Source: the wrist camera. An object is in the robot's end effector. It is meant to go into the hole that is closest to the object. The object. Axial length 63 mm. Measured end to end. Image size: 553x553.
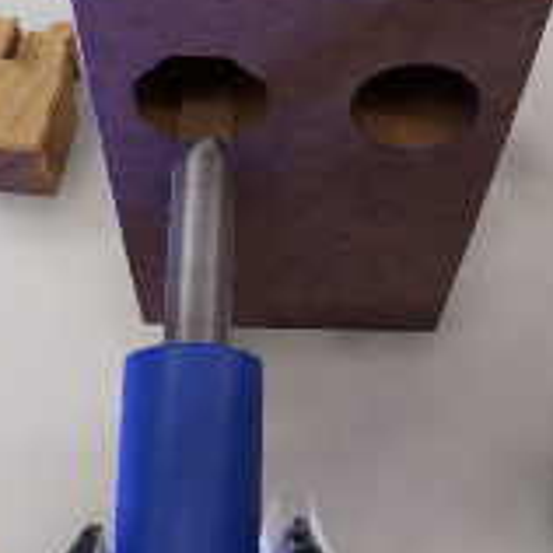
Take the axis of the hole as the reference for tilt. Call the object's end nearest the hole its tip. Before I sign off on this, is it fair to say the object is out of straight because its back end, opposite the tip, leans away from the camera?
Yes

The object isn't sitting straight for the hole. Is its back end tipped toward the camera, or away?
Away

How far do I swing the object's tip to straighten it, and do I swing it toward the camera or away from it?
7°, away from the camera

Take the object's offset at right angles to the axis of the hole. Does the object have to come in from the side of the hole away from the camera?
Yes

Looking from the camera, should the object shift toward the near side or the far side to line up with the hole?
Near side

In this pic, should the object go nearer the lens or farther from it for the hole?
Nearer

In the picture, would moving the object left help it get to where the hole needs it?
Yes
